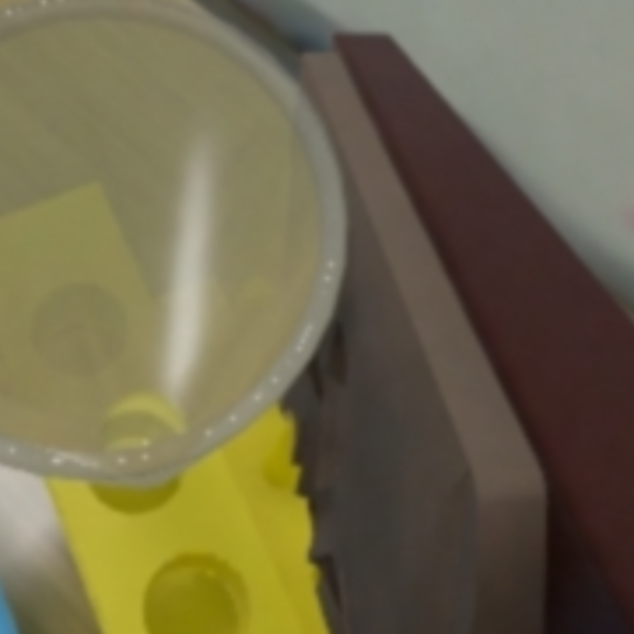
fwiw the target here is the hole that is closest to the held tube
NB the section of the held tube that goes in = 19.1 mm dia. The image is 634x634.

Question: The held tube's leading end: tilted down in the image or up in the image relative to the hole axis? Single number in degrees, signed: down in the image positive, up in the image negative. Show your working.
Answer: Leading end at (145, 439)
50 mm back along its center line: (142, 426)
If it were straight, that would be at (151, 370)
The difference has a component of 54.9 px down in the image
At about 5.88 px/mm, that's 54.9 / 5.88 = 9.3 mm
Its tail end leans asin(9.3 / 50) = 11° that way, so its leading end points up in the image
So: -11

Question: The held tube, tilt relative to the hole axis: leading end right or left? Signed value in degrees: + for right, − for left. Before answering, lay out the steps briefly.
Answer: Leading end at (145, 439)
50 mm back along its center line: (142, 426)
If it were straight, that would be at (151, 370)
The difference has a component of 7.2 px left
At about 5.95 px/mm, that's 7.2 / 5.95 = 1.2 mm
Its tail end leans asin(1.2 / 50) = 1° that way, so its leading end points right
So: 1

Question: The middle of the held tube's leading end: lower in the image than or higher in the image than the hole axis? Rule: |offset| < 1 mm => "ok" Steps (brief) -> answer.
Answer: Leading end at (145, 439), hole at (135, 461)
Gap along the axis ≈ 4.6 mm
Pushed straight in, it lands at (144, 444)
Its miss has a component of 16.7 px up in the image
Scale that way ≈ 4.77 px/mm
Offset = 16.7 / 4.77 = 3.5 mm
So: higher

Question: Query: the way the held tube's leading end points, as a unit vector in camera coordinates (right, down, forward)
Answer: [-0.05, 0.29, 0.96]

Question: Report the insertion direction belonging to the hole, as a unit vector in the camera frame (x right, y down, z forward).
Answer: [-0.08, 0.46, 0.88]

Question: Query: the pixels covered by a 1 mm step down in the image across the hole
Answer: 4.8
